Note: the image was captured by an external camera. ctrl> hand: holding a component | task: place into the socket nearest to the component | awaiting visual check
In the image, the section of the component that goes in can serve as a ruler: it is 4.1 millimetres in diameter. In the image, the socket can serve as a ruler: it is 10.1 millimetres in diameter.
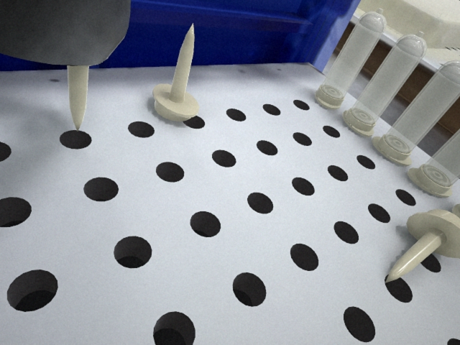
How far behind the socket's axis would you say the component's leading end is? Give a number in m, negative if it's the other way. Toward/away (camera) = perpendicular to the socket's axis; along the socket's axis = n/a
0.002

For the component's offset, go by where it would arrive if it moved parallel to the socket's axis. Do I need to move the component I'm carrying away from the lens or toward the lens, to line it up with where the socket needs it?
I need to move it toward the lens.

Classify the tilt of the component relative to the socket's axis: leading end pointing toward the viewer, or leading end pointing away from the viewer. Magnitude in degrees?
Away, 1 degree

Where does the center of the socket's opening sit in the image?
(75, 139)

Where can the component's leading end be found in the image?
(77, 131)

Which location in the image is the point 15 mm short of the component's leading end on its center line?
(77, 96)

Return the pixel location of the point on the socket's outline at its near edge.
(76, 149)

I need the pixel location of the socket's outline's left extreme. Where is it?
(59, 138)

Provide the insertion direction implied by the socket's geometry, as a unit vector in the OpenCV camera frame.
[-0.30, 0.69, 0.65]

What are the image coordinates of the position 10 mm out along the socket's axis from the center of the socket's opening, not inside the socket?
(75, 116)

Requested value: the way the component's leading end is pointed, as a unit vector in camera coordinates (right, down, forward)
[-0.32, 0.68, 0.66]

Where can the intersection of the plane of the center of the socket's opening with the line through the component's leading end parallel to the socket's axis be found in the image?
(77, 135)
